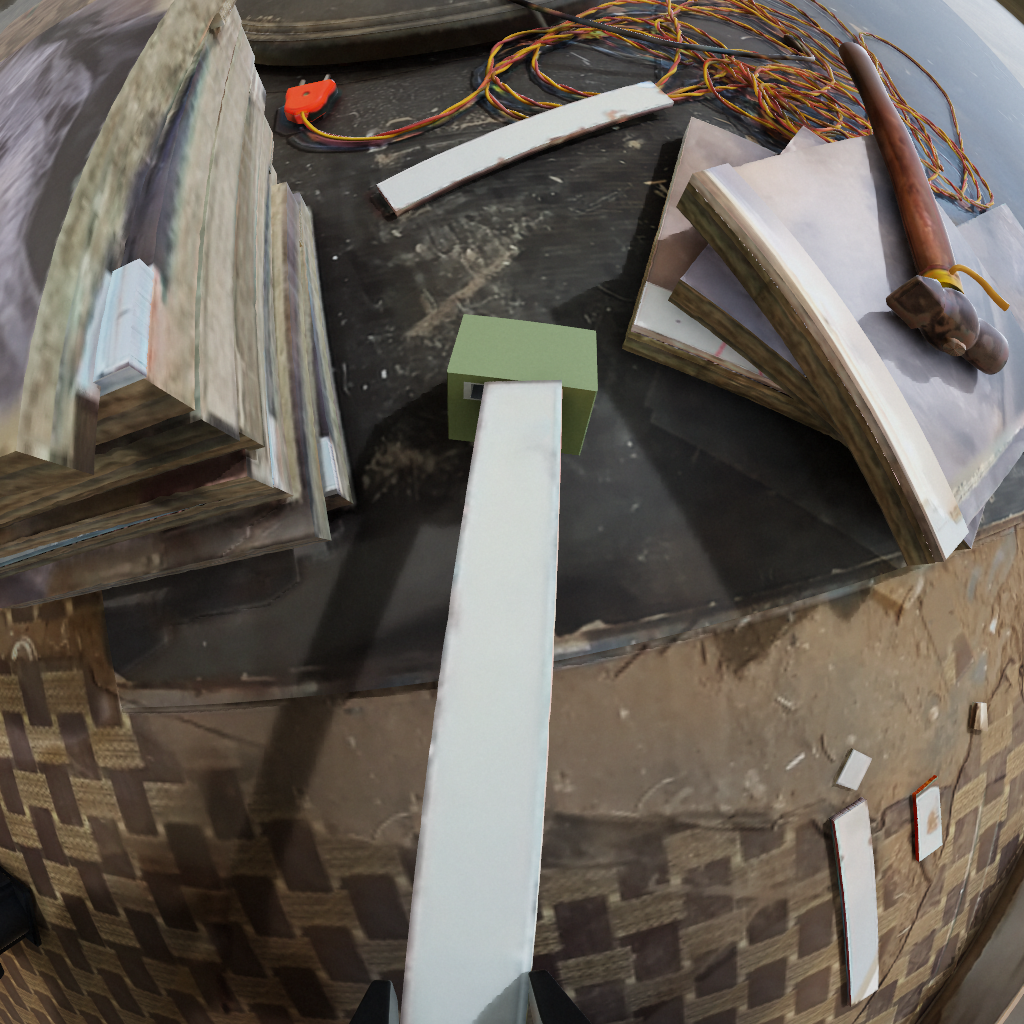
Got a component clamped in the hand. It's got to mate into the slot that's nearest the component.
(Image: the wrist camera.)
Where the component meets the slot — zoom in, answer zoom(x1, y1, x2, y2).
zoom(300, 270, 670, 640)
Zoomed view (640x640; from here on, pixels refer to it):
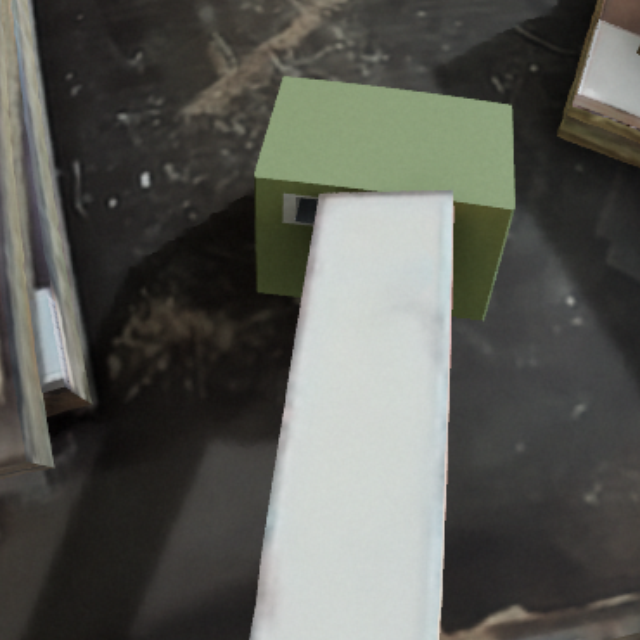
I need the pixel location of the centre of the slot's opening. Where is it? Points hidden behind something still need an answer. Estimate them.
(362, 217)
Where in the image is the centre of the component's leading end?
(386, 201)
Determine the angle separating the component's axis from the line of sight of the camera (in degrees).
42°
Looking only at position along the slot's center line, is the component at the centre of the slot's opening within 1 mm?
Yes
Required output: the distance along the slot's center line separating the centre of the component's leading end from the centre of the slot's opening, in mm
0.6 mm
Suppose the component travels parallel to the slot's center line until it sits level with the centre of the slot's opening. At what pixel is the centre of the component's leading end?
(387, 199)
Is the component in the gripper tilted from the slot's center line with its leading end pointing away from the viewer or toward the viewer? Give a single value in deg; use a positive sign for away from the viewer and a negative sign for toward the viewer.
0
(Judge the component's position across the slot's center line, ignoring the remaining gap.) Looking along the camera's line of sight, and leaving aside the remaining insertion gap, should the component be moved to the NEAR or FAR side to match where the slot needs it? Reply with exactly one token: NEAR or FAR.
FAR
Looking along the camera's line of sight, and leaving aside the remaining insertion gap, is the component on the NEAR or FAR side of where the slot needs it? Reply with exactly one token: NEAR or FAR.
NEAR
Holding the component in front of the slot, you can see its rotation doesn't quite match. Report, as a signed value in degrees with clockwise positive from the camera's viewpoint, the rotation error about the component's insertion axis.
-11 degrees
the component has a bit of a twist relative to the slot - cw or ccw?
ccw
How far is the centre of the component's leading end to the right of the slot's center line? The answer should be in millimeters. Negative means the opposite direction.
4.6
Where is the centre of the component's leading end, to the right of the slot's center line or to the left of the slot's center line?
Right
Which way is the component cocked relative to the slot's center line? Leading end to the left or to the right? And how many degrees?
Left, 1°
